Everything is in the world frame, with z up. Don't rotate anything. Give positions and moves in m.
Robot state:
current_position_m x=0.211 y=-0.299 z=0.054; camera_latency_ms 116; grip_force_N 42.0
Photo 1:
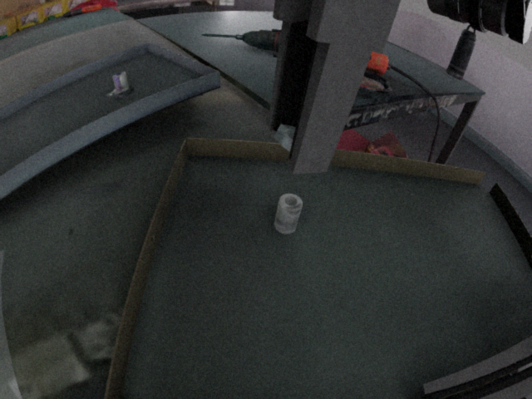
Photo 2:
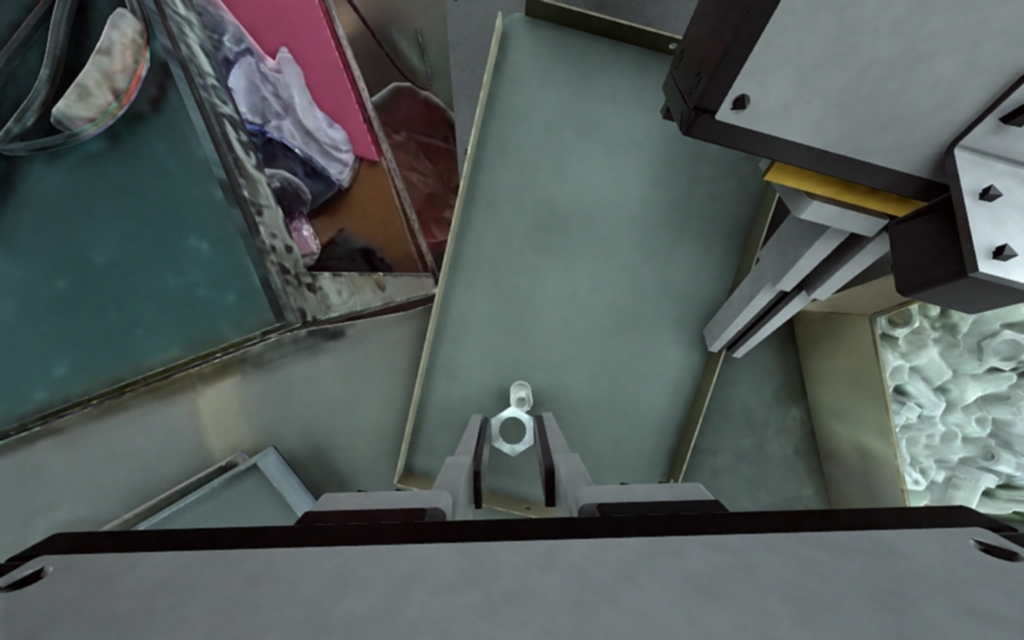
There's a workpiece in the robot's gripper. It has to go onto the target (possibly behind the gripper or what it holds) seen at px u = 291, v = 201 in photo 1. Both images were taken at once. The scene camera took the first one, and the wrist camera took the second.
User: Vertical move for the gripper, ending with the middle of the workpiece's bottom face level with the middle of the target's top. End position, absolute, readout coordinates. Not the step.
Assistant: x=0.211 y=-0.299 z=0.026
